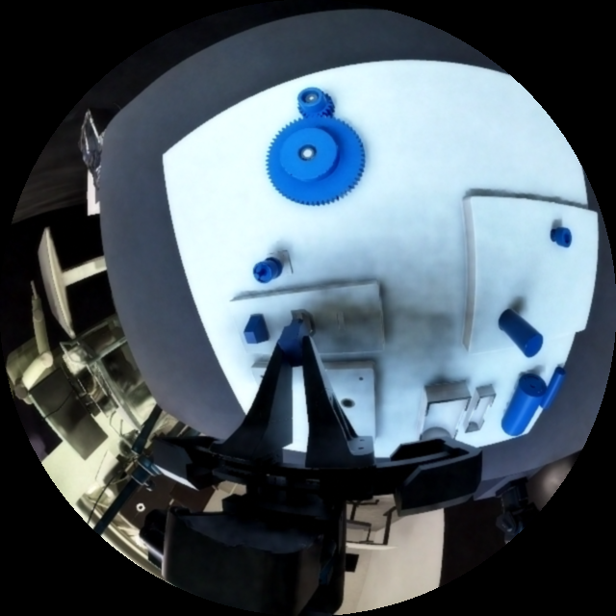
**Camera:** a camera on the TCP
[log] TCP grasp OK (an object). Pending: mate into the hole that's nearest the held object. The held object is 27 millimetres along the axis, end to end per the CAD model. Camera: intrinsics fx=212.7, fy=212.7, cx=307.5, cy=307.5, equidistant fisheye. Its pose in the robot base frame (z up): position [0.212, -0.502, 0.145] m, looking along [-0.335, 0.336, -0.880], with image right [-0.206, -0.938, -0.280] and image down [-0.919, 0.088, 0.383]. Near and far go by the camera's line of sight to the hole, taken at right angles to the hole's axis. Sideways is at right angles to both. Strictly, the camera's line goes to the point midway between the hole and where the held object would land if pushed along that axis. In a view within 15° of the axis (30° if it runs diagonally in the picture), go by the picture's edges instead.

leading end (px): (301, 328)
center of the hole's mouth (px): (304, 324)
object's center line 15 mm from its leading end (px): (297, 341)
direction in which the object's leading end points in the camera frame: [0.14, -0.48, 0.86]
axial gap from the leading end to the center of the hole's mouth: 7 mm
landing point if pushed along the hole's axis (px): (304, 324)
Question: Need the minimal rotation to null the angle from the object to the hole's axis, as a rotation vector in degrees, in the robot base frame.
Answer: [-7, 7, 0]
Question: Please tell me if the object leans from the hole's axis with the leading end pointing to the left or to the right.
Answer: left
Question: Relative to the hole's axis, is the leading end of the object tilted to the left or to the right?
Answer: left
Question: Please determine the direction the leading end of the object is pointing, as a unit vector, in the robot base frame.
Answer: [0.13, 0.12, -0.98]
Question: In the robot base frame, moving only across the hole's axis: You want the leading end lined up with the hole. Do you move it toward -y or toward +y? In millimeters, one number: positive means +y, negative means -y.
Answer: 0
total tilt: 10.0°
